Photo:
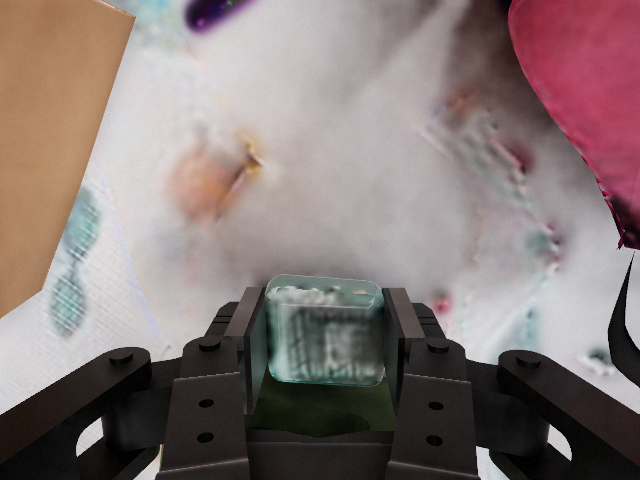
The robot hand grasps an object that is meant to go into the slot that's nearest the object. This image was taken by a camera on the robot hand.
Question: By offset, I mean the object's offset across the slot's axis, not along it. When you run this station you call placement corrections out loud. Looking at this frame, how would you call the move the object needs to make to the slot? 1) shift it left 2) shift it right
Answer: 1
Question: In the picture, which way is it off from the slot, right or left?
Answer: right
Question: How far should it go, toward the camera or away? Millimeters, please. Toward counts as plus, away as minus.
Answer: +17 mm
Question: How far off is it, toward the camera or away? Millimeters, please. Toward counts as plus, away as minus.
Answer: -17 mm
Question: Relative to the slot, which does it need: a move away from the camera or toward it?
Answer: toward
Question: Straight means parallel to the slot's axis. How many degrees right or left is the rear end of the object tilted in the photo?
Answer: 7° left.
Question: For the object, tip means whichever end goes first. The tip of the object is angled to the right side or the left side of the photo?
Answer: It is angled to the right side.
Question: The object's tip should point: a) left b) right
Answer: a
